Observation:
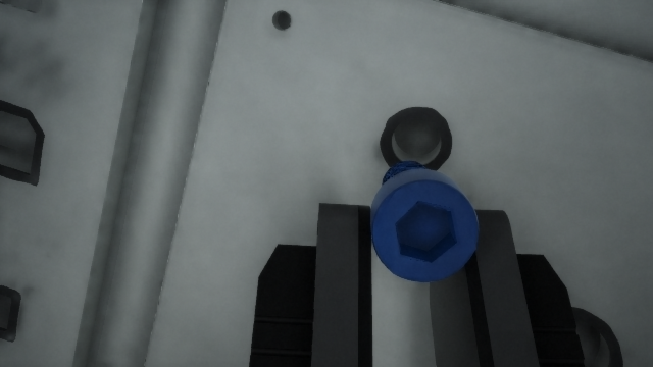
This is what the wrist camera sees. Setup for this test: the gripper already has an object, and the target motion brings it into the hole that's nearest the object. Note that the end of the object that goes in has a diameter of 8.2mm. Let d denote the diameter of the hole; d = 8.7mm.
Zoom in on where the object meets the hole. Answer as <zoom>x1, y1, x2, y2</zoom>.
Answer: <zoom>290, 80, 470, 260</zoom>
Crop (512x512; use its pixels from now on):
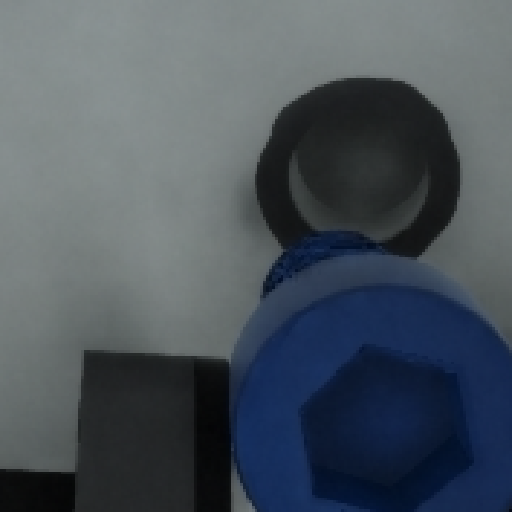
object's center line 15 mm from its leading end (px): (353, 360)
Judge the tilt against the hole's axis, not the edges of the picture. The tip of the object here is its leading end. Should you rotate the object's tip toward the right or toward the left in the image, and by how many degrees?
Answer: Toward the right, 5.4°
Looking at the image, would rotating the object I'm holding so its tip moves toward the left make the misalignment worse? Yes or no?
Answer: Yes
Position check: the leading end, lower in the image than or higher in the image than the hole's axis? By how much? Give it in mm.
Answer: lower, 4.3 mm
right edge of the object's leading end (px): (407, 302)
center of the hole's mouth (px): (358, 178)
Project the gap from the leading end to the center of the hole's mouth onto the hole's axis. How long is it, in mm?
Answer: Can't tell exactly from nearly end-on: roughly 9 to 23 mm. A look from the side would help.
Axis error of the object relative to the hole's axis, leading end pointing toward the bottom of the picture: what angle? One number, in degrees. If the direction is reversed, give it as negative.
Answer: 2.5
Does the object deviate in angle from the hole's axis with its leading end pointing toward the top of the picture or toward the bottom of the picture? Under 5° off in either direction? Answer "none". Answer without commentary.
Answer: none
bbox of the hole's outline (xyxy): [288, 109, 429, 245]
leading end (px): (333, 300)
